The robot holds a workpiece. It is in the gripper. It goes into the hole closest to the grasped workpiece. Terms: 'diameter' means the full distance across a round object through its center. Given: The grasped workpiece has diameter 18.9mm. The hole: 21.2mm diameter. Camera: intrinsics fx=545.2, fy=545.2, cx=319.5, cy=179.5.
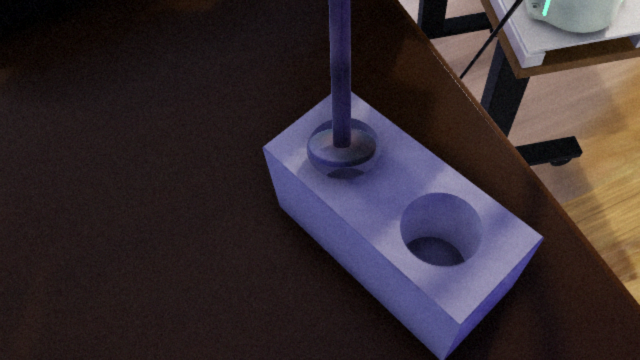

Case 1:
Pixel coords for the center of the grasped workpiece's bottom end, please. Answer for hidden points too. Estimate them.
(342, 149)

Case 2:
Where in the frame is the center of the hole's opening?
(343, 147)

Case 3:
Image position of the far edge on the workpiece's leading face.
(340, 133)

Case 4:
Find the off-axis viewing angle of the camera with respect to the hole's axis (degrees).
34°

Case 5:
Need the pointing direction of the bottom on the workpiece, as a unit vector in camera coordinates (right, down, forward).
[0.04, 0.83, 0.56]

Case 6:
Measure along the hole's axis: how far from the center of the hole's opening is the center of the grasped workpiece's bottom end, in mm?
4 mm

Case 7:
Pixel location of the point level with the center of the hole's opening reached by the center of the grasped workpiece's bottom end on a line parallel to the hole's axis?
(342, 158)

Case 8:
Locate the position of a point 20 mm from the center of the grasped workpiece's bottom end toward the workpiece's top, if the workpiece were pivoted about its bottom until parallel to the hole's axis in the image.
(338, 104)

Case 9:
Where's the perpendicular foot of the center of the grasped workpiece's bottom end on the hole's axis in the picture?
(342, 138)

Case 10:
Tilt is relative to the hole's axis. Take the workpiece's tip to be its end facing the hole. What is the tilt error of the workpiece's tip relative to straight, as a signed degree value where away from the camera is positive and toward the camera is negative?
-25°

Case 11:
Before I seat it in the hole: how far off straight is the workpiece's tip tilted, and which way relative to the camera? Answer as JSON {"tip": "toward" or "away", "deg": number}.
{"tip": "toward", "deg": 25}

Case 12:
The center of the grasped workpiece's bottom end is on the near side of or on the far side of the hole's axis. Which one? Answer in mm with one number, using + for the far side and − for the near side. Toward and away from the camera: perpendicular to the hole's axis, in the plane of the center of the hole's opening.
-4

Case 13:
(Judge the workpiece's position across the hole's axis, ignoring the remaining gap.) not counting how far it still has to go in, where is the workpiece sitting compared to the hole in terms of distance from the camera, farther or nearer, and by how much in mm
nearer, 4 mm

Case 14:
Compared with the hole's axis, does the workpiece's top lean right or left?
Right

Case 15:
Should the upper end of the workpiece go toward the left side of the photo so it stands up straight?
Yes
